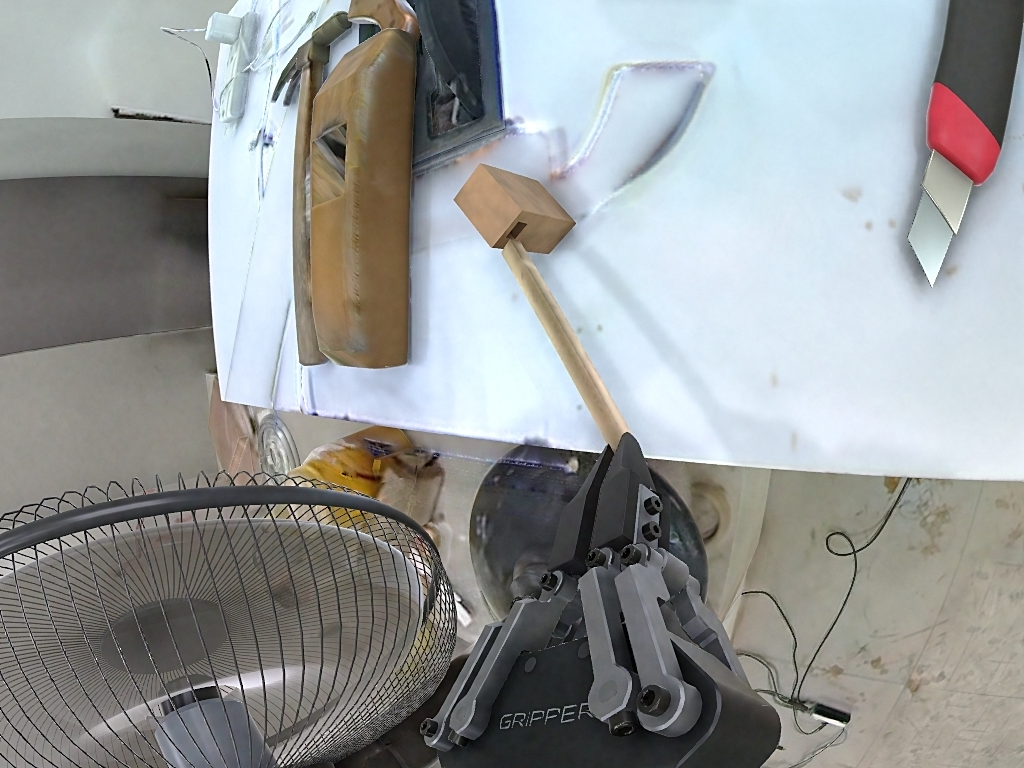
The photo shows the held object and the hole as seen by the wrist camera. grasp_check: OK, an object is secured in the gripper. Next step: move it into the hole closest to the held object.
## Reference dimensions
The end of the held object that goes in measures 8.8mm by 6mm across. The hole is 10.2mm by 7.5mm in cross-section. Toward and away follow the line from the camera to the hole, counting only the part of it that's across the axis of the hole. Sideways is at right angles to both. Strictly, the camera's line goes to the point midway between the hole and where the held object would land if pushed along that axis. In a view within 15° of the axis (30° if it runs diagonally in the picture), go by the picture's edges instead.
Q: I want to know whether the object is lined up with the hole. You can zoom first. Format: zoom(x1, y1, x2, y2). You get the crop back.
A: zoom(470, 210, 570, 310)
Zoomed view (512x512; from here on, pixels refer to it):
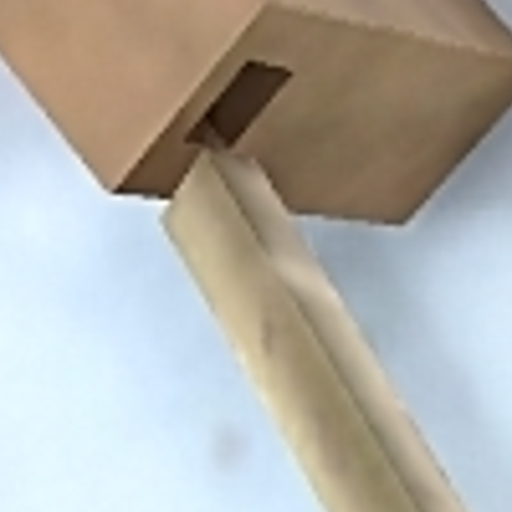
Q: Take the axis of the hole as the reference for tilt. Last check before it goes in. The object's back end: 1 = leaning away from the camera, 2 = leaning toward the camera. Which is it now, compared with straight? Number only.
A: 2
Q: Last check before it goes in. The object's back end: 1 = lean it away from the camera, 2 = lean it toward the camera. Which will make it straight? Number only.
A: 1
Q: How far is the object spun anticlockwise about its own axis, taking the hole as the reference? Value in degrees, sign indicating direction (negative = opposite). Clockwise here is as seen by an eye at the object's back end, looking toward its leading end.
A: 9
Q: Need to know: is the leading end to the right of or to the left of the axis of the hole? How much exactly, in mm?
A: Left, 7.0 mm
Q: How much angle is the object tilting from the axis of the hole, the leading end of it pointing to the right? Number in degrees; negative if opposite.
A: 6
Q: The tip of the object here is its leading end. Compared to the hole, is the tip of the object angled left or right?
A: Right.
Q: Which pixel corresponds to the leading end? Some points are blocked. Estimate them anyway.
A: (205, 187)
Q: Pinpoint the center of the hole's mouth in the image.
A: (238, 105)
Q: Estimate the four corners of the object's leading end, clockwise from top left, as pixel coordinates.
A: (203, 149), (254, 155), (207, 223), (156, 218)
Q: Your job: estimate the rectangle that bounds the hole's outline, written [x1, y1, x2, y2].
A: [180, 59, 297, 149]
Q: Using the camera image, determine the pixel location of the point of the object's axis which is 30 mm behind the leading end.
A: (352, 436)
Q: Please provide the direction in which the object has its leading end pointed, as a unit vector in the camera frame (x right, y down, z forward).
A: [-0.41, -0.83, 0.37]
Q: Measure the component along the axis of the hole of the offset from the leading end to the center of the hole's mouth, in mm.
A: 3.7 mm
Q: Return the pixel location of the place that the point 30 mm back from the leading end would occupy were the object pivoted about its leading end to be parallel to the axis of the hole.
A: (396, 430)
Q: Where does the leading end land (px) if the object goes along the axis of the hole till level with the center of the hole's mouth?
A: (183, 158)
